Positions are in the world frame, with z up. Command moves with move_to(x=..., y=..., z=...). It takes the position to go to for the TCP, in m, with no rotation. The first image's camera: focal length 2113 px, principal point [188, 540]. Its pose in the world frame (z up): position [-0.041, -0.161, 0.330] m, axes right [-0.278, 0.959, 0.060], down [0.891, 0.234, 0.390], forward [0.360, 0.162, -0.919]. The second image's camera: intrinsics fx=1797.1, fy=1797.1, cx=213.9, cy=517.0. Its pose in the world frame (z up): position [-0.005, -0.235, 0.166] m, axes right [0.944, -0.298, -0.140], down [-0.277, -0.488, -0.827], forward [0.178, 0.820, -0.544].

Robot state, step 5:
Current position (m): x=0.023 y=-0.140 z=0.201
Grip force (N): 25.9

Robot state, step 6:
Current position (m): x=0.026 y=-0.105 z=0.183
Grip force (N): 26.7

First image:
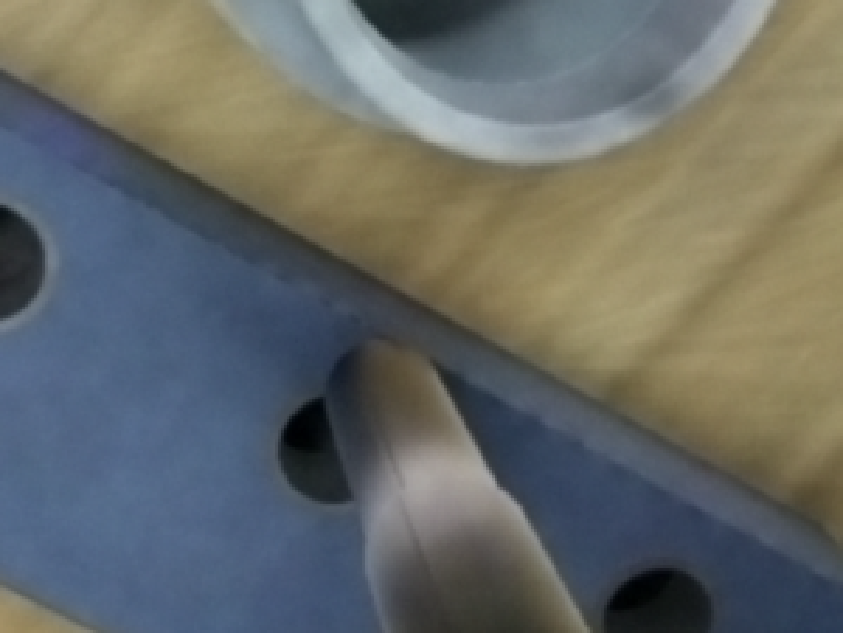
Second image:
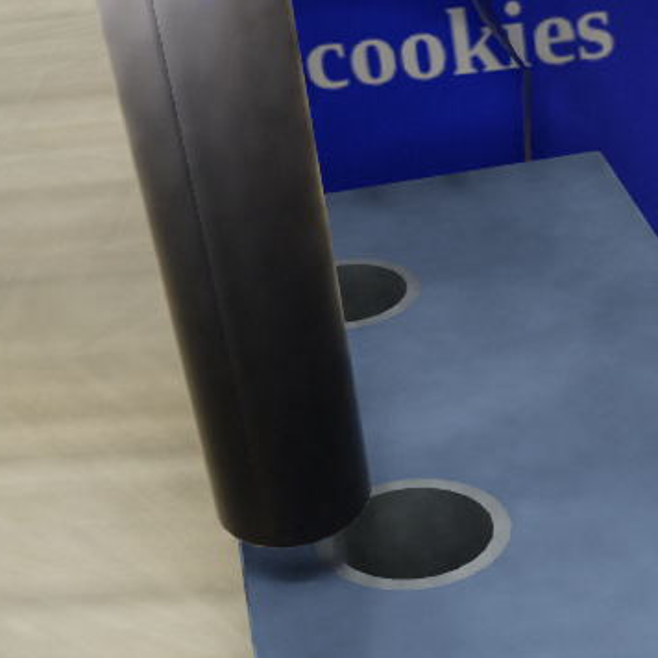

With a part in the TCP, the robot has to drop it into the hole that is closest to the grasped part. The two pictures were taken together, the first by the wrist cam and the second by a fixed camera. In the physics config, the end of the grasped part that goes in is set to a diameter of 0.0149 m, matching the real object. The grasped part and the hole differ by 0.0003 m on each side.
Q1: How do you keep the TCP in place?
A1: move_to(x=0.026, y=-0.105, z=0.183)
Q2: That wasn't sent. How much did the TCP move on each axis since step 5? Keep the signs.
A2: x=0.003 y=0.035 z=-0.018
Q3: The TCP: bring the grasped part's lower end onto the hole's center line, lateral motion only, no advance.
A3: move_to(x=0.037, y=-0.107, z=0.183)
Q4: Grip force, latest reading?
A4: 26.7 N
